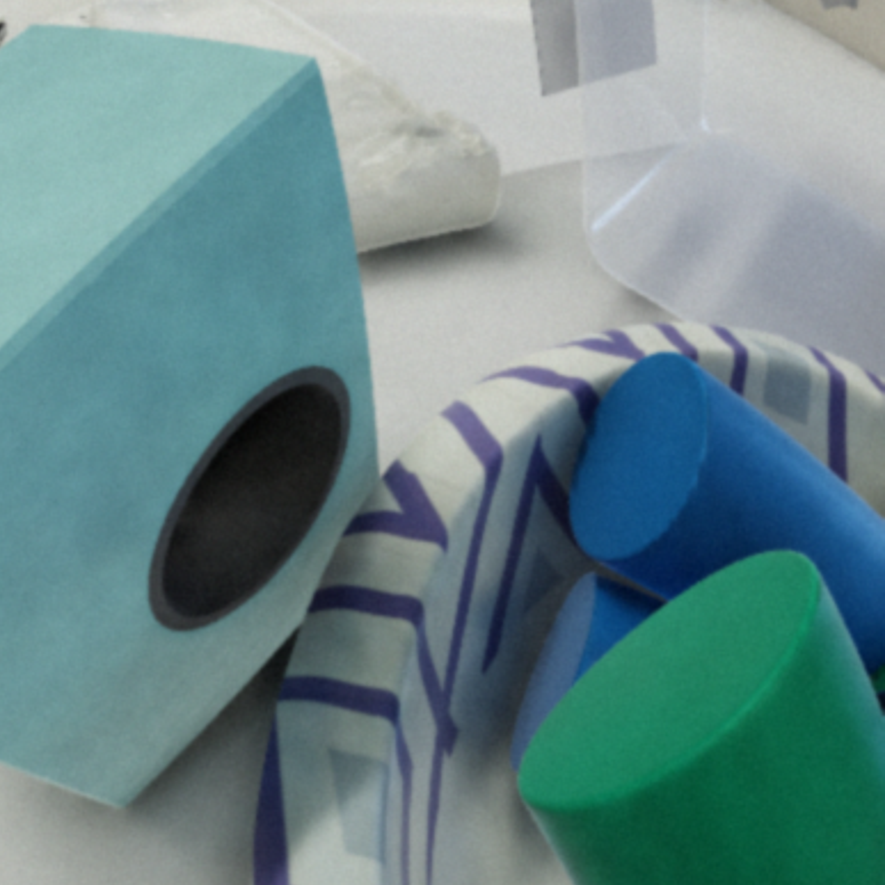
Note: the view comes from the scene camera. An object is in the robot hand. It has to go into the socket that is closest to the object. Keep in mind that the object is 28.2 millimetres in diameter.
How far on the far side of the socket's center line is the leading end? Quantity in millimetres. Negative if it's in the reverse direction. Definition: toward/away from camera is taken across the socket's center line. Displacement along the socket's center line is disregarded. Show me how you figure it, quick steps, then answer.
Leading end at [662, 671], socket at [260, 507]
Gap along the axis ≈ 42.4 mm
Pushed straight in, it lands at [260, 398]
Its miss has a component of 57.4 px closer to the camera
Scale that way ≈ 4.5 px/mm
Offset = 57.4 / 4.5 = 12.8 mm
Final answer: -12.8
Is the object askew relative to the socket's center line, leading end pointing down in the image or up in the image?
up
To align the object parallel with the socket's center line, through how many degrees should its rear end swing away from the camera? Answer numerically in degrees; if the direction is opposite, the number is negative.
-16
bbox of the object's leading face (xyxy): [515, 546, 815, 807]
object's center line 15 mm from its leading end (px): [738, 817]
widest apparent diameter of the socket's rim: 269 px
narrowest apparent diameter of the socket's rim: 115 px
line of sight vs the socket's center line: 65°
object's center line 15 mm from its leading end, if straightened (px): [795, 784]
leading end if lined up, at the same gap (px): [584, 754]
